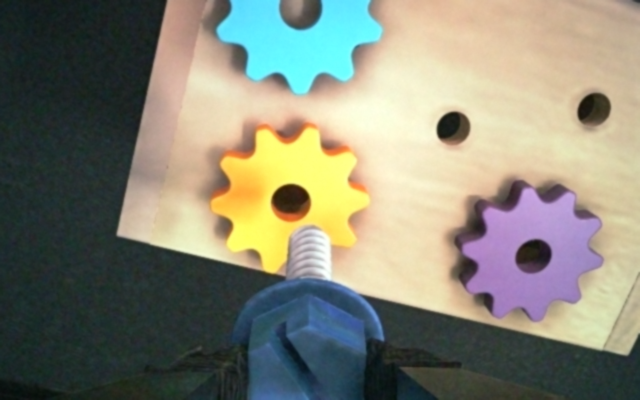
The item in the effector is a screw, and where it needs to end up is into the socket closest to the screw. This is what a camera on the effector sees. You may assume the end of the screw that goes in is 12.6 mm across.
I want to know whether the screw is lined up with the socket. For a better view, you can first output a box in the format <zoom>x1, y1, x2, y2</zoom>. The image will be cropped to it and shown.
<zoom>220, 150, 430, 360</zoom>
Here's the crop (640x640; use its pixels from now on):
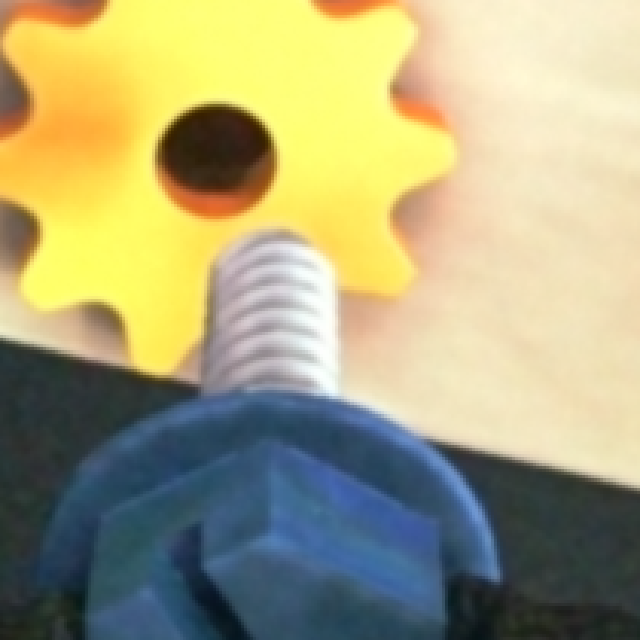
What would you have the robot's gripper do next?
Tilt the screw's rear end 5.5° right and 7.1° to the near side, pivoting on its leading end. Move the screw 3.4 mm left and 2.6 mm to the near side. Then push it straight in.
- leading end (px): (266, 275)
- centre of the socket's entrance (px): (216, 162)
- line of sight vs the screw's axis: 29.3°
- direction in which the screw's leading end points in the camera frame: [-0.01, -0.43, 0.90]
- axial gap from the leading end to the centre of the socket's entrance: 28.9 mm
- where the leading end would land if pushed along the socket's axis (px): (249, 179)
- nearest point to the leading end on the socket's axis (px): (228, 255)
